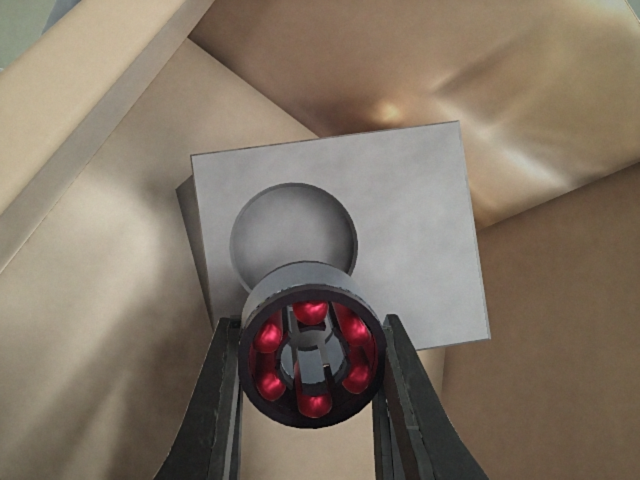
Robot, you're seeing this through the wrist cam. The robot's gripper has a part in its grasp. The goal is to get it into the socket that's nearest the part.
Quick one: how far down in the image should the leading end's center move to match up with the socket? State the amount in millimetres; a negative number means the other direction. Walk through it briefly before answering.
Leading end at (306, 321), socket at (294, 246)
Gap along the axis ≈ 16.6 mm
Pushed straight in, it lands at (304, 313)
Its miss has a component of 66.7 px down in the image
Scale that way ≈ 3.23 px/mm
Offset = 66.7 / 3.23 = 20.7 mm
So: -20.7
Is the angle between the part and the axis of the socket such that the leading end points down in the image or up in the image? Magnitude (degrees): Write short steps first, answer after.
Leading end at (306, 321)
20 mm back along its center line: (312, 353)
If it were straight, that would be at (308, 333)
The difference has a component of 20.6 px down in the image
At about 4.24 px/mm, that's 20.6 / 4.24 = 4.9 mm
Its rear end leans asin(4.9 / 20) = 14° that way, so its leading end points up in the image
So: Up, 14 deg
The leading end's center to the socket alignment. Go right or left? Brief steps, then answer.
Leading end at (306, 321), socket at (294, 246)
Gap along the axis ≈ 16.6 mm
Pushed straight in, it lands at (304, 313)
Its miss has a component of 10.7 px right
Scale that way ≈ 3.23 px/mm
Offset = 10.7 / 3.23 = 3.3 mm
So: Left
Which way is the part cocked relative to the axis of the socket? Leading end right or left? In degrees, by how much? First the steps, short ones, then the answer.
Leading end at (306, 321)
20 mm back along its center line: (312, 353)
If it were straight, that would be at (308, 333)
The difference has a component of 3.8 px right
At about 4.23 px/mm, that's 3.8 / 4.23 = 0.9 mm
Its rear end leans asin(0.9 / 20) = 3° that way, so its leading end points left
So: Left, 3 deg
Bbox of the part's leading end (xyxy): [243, 260, 368, 378]
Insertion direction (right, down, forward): [-0.06, 0.02, 1.00]
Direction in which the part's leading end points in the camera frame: [-0.10, -0.23, 0.97]
